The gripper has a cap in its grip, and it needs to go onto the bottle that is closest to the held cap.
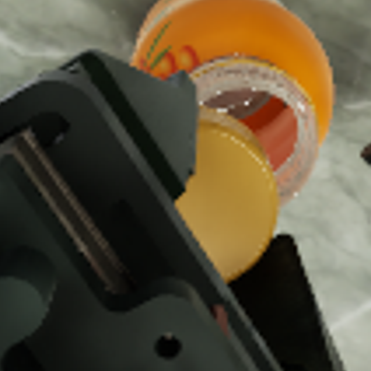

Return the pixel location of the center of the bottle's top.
(243, 152)
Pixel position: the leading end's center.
(186, 188)
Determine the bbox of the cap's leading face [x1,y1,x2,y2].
[99, 104, 272, 268]
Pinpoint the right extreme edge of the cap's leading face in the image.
(271, 175)
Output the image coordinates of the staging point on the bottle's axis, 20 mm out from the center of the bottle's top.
(252, 183)
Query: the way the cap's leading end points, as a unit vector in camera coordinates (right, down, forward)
[-0.05, -0.20, 0.98]
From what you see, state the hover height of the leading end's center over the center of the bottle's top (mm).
4.6
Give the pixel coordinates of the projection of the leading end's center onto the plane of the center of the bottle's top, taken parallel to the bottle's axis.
(186, 181)
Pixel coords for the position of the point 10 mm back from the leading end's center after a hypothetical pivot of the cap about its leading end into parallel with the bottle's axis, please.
(186, 206)
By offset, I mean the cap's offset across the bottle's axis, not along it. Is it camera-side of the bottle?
No.
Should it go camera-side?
Yes.
